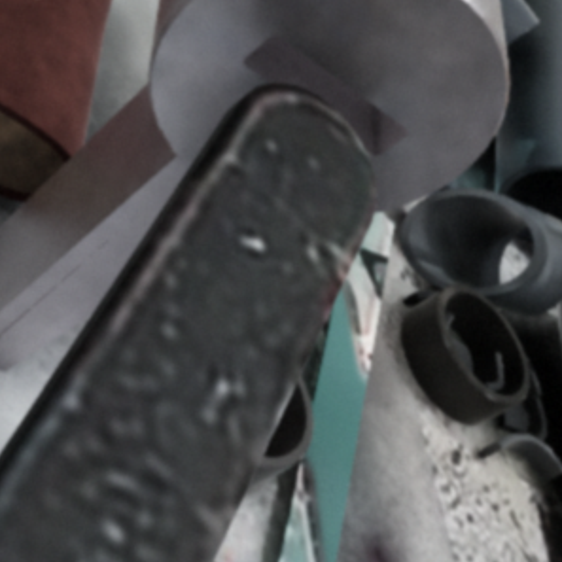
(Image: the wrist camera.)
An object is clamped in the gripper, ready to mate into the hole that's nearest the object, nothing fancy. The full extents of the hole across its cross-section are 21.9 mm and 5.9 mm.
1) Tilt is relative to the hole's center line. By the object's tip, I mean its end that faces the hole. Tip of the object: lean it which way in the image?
Left

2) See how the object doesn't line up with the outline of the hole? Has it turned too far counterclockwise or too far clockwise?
counterclockwise

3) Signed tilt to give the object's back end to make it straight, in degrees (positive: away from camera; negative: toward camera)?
+7.2°
